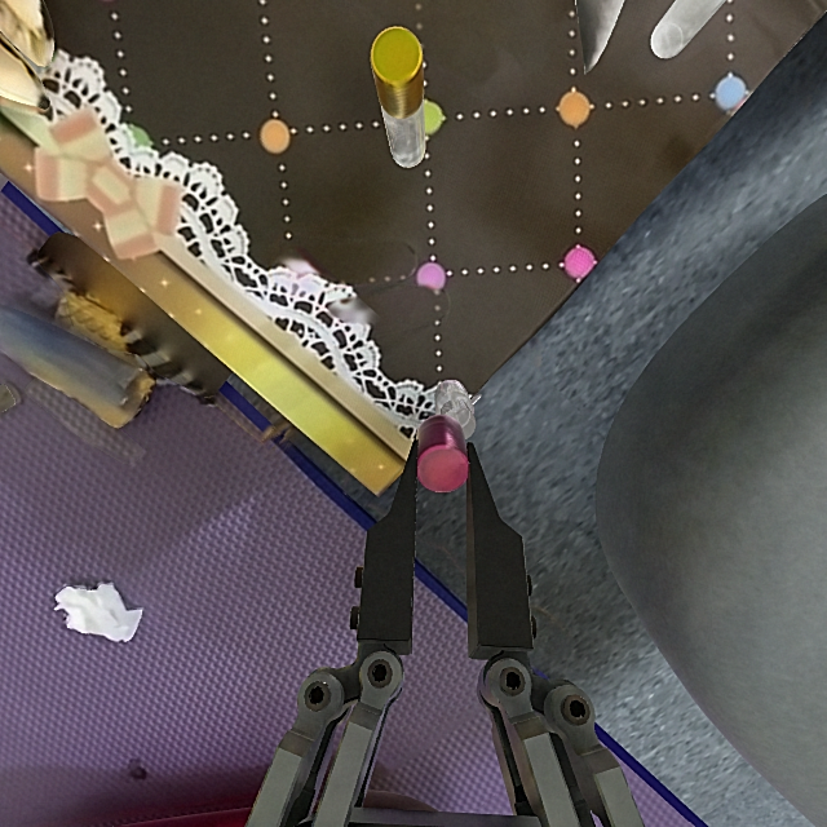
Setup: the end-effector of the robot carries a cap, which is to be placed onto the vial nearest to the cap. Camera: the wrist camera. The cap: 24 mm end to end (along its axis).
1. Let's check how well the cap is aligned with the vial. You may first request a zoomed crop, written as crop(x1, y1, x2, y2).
crop(370, 380, 510, 520)
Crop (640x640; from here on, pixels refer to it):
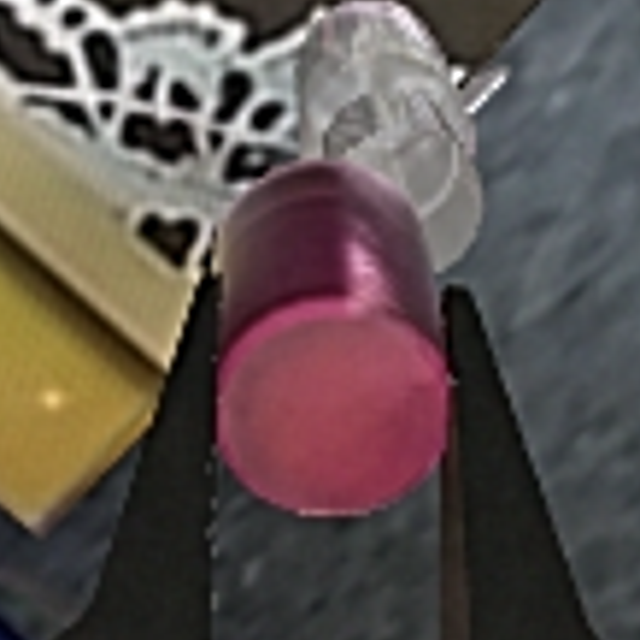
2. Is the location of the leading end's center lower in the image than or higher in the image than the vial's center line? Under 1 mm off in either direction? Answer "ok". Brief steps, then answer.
Leading end at x=321, y=258, vial at x=404, y=204
Gap along the axis ≈ 6.2 mm
Pushed straight on, it lands at x=319, y=241
Its miss has a component of 37.9 px toward the bottom of the picture
Scale that way ≈ 12.26 px/mm
Offset = 37.9 / 12.26 = 3.1 mm
Answer: lower
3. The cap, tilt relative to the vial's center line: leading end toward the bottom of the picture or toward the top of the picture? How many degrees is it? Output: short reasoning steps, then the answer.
Leading end at x=321, y=258
20 mm back along its center line: x=331, y=387
If it were straight, that would be at x=329, y=324
The difference has a component of 65.2 px toward the bottom of the picture
At about 14.26 px/mm, that's 65.2 / 14.26 = 4.6 mm
Its rear end leans asin(4.6 / 20) = 13° that way, so its leading end points toward the top of the picture
Answer: up, 13°
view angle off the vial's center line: 12°
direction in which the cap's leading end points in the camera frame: [0.02, -0.39, 0.92]
